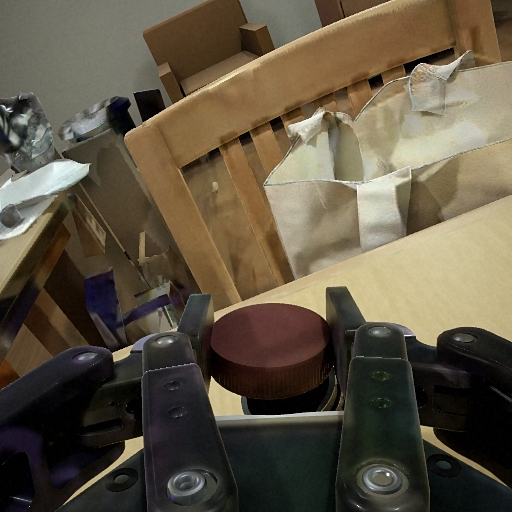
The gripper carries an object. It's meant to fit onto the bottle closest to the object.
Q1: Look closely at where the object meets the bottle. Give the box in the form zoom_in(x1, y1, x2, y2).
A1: zoom_in(200, 260, 400, 460)
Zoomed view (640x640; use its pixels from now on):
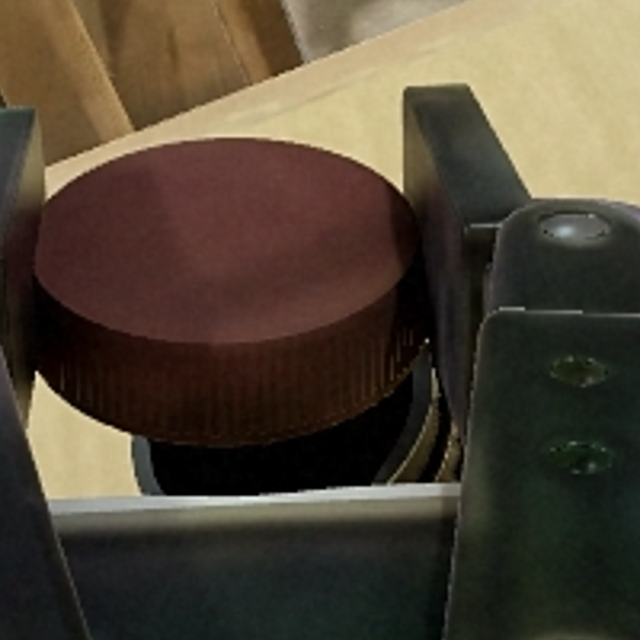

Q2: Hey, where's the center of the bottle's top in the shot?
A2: (277, 403)

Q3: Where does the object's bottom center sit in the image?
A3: (226, 316)

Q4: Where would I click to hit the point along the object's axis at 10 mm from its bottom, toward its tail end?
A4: (222, 233)

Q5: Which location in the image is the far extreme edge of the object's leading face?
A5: (169, 220)

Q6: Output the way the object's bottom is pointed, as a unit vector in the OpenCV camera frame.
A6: [0.05, 0.93, 0.37]

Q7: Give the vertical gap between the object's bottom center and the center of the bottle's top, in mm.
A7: 14 mm

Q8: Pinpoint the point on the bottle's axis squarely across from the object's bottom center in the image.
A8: (229, 314)

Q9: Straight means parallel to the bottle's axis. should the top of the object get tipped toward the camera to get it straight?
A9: yes

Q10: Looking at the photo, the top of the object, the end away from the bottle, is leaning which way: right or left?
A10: right

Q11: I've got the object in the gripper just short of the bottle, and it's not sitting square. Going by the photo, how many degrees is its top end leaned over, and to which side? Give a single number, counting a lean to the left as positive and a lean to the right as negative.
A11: -21°
